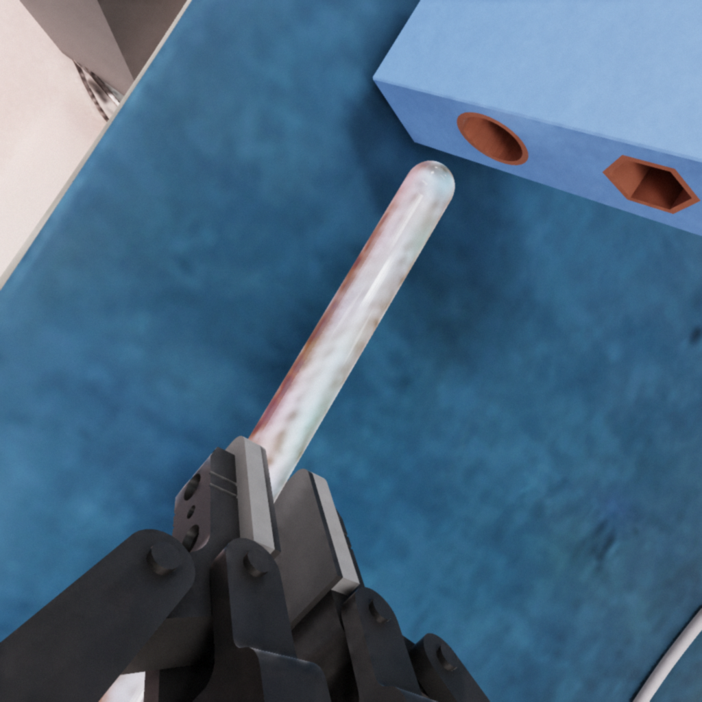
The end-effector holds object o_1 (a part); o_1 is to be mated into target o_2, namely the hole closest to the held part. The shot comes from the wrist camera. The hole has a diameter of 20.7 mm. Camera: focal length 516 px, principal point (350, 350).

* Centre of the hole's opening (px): (491, 139)
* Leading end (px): (441, 167)
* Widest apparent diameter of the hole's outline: 68 px
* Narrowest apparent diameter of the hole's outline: 30 px
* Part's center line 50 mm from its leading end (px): (358, 305)
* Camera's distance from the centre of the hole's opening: 17.5 cm
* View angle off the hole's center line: 67.0°
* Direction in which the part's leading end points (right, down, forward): [0.50, -0.85, 0.14]
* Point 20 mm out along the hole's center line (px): (455, 196)
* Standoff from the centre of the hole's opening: 15.3 mm
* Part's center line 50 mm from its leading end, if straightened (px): (352, 306)
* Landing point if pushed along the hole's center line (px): (469, 123)
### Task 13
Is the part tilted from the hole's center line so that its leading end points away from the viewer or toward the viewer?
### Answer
Away
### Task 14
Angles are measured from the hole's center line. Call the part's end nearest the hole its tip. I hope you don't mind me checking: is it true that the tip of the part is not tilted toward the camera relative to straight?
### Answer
Yes
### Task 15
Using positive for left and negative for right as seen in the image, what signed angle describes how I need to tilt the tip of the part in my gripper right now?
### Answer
-1.9°
